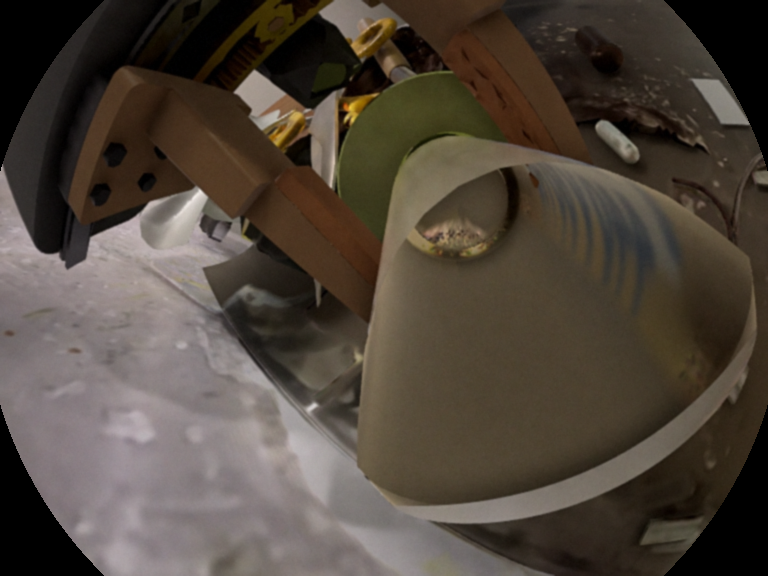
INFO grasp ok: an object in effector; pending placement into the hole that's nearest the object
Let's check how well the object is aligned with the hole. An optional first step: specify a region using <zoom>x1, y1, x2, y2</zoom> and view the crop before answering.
<zoom>260, 110, 590, 440</zoom>
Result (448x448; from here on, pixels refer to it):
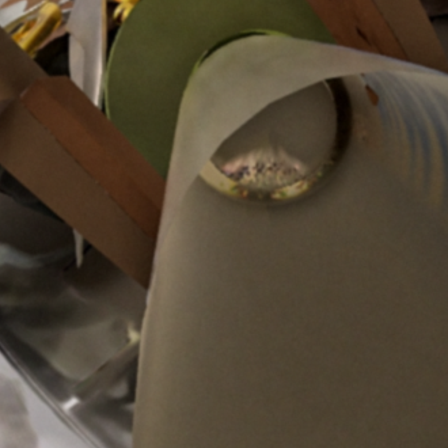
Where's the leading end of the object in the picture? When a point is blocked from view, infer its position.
(267, 122)
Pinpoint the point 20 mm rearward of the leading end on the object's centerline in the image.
(293, 164)
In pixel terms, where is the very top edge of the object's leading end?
(274, 34)
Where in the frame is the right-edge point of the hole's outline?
(334, 112)
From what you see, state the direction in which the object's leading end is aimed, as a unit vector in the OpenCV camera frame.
[0.09, -0.54, 0.84]
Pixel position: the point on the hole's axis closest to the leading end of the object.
(270, 121)
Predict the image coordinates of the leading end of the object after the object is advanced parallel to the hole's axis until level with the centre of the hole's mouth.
(259, 105)
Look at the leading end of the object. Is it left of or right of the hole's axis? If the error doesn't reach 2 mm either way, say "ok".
ok
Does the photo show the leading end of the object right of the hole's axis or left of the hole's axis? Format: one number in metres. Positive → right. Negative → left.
-0.0003
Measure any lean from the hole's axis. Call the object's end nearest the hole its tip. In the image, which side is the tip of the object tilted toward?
Left
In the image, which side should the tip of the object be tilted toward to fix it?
Right
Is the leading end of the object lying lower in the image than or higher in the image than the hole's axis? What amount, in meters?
0.0002 m lower
